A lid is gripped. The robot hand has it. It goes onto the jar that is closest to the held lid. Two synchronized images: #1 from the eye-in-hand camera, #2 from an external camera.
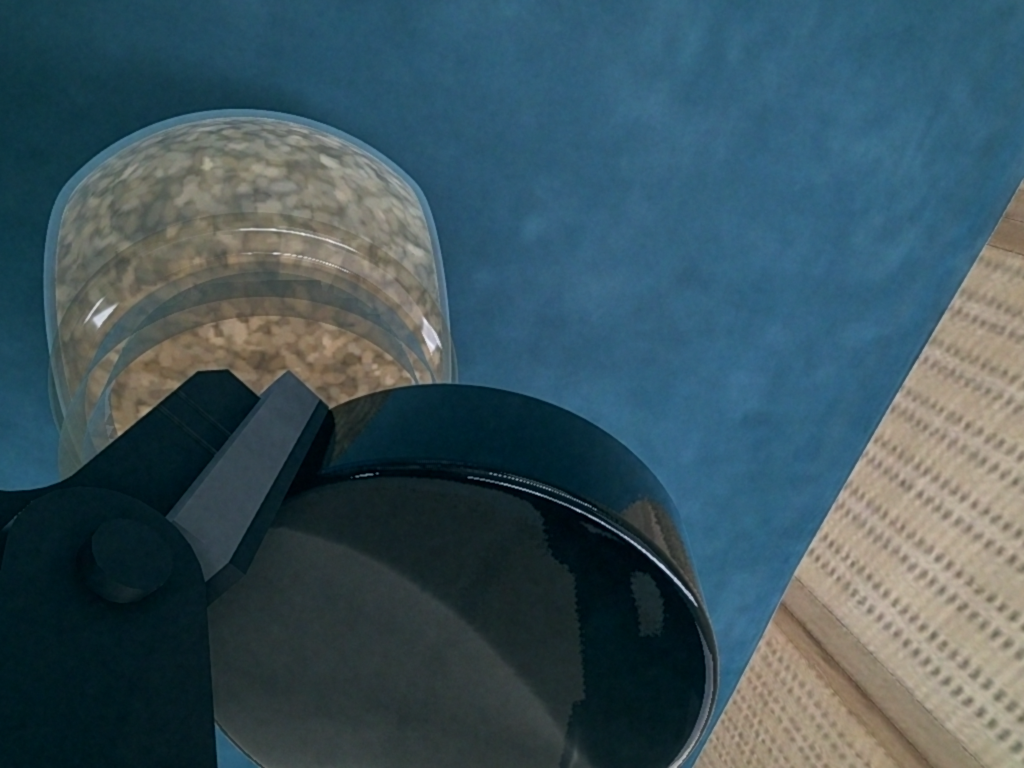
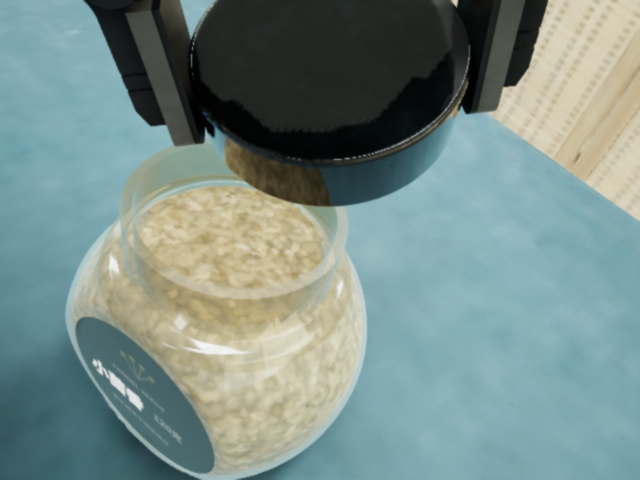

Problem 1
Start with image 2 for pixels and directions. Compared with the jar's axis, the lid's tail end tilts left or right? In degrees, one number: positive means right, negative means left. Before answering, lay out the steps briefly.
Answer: Leading end at [329, 98]
10 mm back along its center line: [329, 71]
If it were straight, that would be at [338, 63]
The difference has a component of 8.5 px left
At about 4.02 px/mm, that's 8.5 / 4.02 = 2.1 mm
Its tail end leans asin(2.1 / 10) = 12° that way, so its leading end points right
Final answer: -12

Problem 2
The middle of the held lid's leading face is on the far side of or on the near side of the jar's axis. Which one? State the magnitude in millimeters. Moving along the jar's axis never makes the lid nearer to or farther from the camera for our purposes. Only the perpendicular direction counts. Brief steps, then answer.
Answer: Image 2: leading end at [329, 98], jar at [239, 207]
Image 1: leading end at [463, 578], jar at [275, 468]
Let g be the gap along the axis, d the offset away from image 2's camera, and s the offset to the right in image 2
s ≈ 17.8 mm
In image 2 it looks 32.0 mm out along the axis: 0.72 g + 0.69 d - 0.06 s = 32.0
In image 1 it looks 17.7 mm out along the axis: 0.58 g - 0.5 d + 0.65 s = 17.7
Solving: g = 27.3 mm, d = 19.4 mm
Final answer: 19.4 mm to the far side

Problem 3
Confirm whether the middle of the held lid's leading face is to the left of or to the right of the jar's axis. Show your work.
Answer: Leading end at [329, 98], jar at [239, 207]
Gap along the axis ≈ 27.4 mm
Pushed straight on, it lands at [309, 176]
Its miss has a component of 62.6 px right
Scale that way ≈ 3.52 px/mm
Offset = 62.6 / 3.52 = 17.8 mm
Final answer: right

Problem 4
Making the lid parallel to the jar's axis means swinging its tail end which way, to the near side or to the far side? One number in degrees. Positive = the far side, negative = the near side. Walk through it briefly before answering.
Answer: If it were straight, the lid would be seen about 59° from end-on
It's seen about 40° from end-on
Its tail end leans 59 - 40 = 19° to the near side, so its leading end points to the far side
Final answer: +19

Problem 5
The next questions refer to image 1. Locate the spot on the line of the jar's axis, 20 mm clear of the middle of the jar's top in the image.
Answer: [276, 549]

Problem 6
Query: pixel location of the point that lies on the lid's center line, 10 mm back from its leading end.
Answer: [453, 632]

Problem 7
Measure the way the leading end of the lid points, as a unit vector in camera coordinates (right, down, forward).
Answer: [0.07, -0.46, 0.89]

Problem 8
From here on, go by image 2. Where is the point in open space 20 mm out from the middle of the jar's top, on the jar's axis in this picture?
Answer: [247, 149]

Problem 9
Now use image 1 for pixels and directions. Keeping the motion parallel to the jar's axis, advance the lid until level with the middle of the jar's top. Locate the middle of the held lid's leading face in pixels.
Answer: [426, 470]
